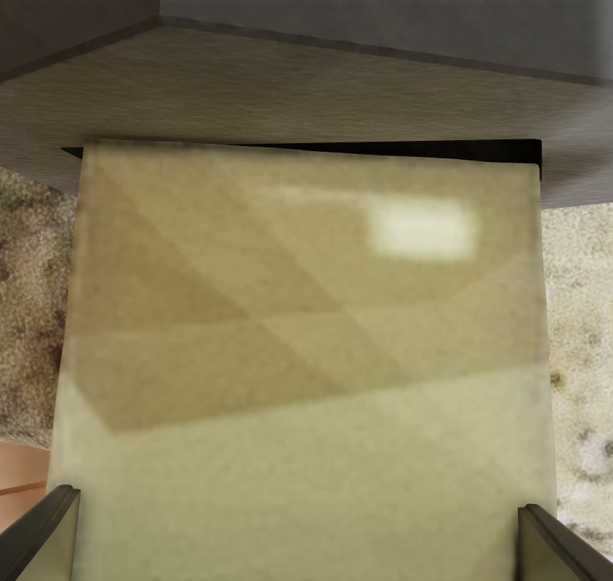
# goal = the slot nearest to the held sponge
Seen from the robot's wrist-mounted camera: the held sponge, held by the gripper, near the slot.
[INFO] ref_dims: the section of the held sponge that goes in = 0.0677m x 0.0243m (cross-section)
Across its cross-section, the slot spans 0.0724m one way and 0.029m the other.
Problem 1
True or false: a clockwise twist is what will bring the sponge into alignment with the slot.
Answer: False
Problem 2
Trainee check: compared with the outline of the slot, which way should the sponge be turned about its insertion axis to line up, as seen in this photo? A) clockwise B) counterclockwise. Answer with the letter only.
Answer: B
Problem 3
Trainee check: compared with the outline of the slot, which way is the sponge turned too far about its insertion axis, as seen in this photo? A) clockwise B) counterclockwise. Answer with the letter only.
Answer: A
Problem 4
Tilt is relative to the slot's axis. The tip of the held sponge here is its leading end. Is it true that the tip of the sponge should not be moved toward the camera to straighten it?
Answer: No
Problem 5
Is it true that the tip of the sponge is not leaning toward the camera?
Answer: Yes
